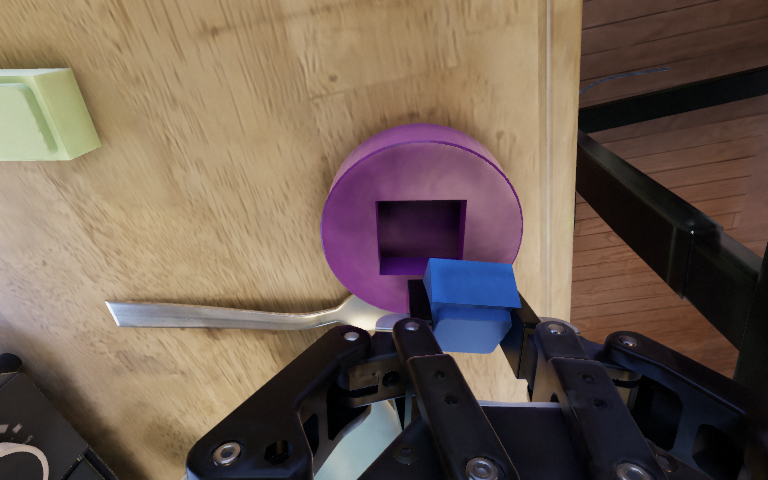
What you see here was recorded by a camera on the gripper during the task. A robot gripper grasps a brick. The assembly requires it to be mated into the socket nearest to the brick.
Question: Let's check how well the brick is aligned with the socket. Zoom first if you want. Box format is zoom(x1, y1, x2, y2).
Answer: zoom(320, 90, 620, 390)
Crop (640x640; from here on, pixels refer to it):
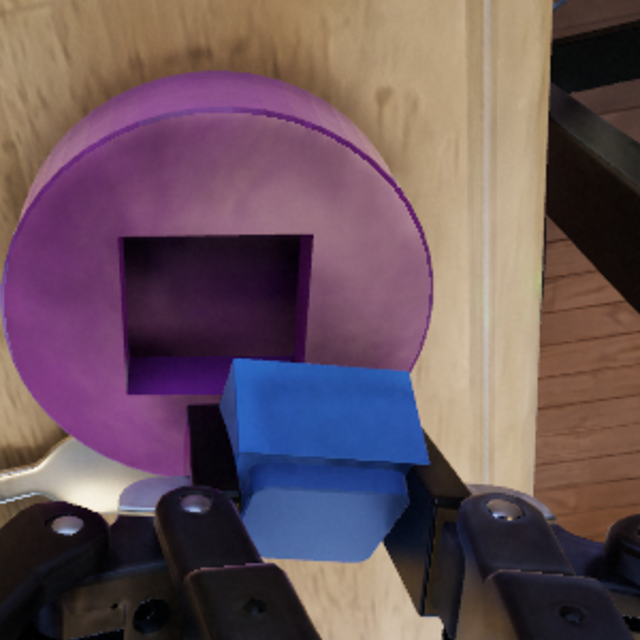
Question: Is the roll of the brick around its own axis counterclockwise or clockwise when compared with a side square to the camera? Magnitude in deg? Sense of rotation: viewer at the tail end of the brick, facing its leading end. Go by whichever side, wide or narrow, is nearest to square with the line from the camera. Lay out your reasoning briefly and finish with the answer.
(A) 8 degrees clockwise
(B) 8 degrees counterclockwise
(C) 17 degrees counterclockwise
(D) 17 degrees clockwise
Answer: Across its leading end, its midline runs from (218, 408) to (382, 418)
Square to the camera, that would run from (218, 421) to (386, 405)
So it's rolled about 17° clockwise
Answer: D
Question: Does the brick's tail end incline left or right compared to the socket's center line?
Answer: left
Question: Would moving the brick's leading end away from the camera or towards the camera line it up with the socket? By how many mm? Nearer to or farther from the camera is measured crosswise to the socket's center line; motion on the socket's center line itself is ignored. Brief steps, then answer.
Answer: Leading end at (300, 413), socket at (214, 319)
Gap along the axis ≈ 11.1 mm
Pushed straight in, it lands at (293, 380)
Its miss has a component of 72.4 px away from the camera
Scale that way ≈ 4.2 px/mm
Offset = 72.4 / 4.2 = 17.2 mm
Answer: towards, 17.2 mm
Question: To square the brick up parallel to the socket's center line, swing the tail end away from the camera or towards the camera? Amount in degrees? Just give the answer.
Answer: towards, 19 degrees
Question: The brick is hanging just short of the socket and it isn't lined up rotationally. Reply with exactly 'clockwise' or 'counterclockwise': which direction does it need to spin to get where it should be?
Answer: counterclockwise
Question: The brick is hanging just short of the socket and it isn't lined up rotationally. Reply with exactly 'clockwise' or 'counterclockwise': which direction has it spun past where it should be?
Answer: clockwise
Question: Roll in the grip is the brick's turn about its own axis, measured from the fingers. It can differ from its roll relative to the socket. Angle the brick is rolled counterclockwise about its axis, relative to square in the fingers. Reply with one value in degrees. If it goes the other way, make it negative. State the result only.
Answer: -5
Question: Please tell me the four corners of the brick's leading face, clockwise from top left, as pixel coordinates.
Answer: (233, 357), (410, 369), (358, 461), (205, 451)
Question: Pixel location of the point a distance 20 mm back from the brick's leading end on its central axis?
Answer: (312, 508)
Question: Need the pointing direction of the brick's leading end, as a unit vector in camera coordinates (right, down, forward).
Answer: [0.02, -0.77, 0.64]
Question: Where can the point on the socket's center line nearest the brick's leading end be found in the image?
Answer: (217, 350)
